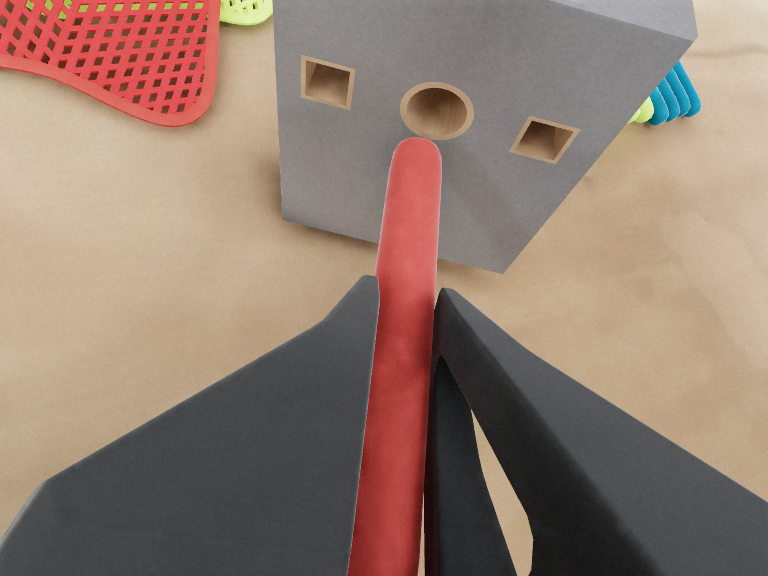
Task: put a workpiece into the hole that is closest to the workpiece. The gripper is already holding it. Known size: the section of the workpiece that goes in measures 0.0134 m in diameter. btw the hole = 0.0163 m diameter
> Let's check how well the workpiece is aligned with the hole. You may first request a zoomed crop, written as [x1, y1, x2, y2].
[240, 80, 530, 370]
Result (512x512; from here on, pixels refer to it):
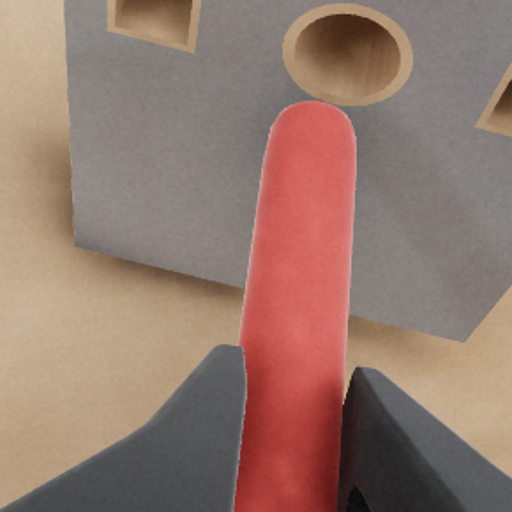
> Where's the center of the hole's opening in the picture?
(346, 58)
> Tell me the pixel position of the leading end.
(313, 128)
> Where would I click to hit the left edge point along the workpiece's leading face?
(272, 122)
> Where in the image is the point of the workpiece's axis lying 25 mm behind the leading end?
(299, 269)
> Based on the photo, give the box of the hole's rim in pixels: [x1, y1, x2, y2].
[293, 13, 400, 97]
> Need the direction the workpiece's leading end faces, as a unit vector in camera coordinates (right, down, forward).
[0.10, -0.87, 0.47]
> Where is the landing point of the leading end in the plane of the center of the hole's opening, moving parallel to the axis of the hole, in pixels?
(328, 56)
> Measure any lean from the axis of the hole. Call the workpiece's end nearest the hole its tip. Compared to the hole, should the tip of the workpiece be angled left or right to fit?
Right.
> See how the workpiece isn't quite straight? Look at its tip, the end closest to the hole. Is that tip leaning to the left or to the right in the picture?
Left
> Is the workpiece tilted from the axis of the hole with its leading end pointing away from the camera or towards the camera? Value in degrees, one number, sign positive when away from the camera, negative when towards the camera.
2
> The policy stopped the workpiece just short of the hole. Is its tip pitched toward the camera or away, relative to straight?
Its tip is pitched away from the camera.
